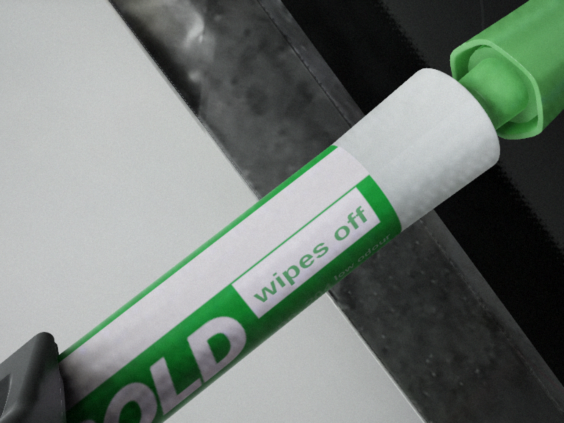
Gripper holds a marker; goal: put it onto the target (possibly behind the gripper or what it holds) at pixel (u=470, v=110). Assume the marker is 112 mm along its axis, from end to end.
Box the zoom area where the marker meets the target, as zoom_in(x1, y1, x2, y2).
zoom_in(240, 0, 500, 260)
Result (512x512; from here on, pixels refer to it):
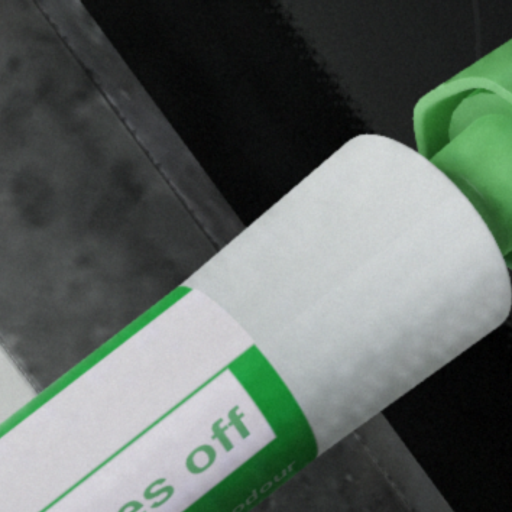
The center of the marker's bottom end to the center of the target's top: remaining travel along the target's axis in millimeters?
2.4 mm
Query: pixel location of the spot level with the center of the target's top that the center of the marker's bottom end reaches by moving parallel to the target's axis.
(445,215)
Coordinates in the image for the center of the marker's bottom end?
(424,232)
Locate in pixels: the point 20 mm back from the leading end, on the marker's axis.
(231,383)
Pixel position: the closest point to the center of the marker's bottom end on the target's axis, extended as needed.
(431,235)
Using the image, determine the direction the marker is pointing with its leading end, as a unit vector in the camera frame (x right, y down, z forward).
[0.79, -0.61, 0.09]
